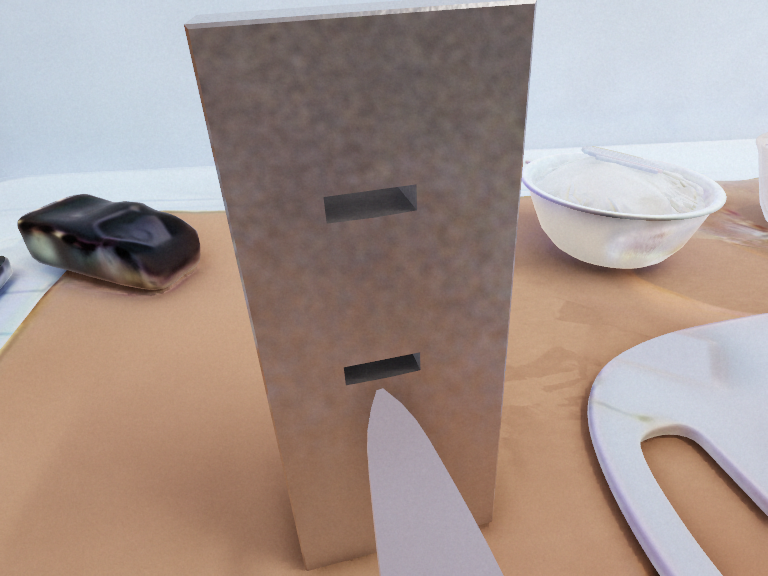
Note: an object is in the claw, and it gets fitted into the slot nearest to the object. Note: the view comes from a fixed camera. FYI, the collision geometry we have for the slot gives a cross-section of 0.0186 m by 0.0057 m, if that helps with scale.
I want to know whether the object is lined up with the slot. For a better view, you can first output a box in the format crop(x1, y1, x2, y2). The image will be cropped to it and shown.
crop(170, 220, 500, 550)
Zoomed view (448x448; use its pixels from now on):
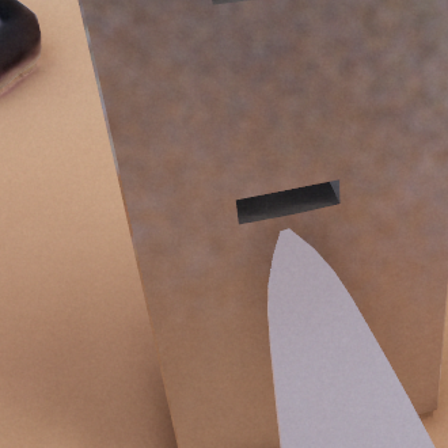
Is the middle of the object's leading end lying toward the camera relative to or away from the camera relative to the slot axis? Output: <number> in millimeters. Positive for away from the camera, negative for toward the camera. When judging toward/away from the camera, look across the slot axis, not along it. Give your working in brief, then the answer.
Leading end at (285, 231), slot at (289, 202)
Gap along the axis ≈ 13.6 mm
Pushed straight in, it lands at (266, 179)
Its miss has a component of 30.1 px toward the camera
Scale that way ≈ 4.48 px/mm
Offset = 30.1 / 4.48 = 6.7 mm
=> -6.7
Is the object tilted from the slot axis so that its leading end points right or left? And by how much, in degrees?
1° right
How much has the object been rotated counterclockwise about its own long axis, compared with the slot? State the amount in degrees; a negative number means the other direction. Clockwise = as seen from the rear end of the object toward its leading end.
-11
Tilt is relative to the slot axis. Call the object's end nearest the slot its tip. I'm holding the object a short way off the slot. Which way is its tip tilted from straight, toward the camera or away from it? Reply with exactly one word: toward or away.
toward
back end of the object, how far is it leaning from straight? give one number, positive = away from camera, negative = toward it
+3°
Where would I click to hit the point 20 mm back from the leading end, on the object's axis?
(320, 336)
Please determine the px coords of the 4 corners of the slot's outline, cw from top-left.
(235, 200), (339, 179), (340, 204), (238, 225)
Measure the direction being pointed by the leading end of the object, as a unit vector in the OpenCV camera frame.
[-0.24, -0.54, 0.81]
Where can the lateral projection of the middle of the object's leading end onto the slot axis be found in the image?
(309, 255)
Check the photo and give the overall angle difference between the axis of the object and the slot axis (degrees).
3
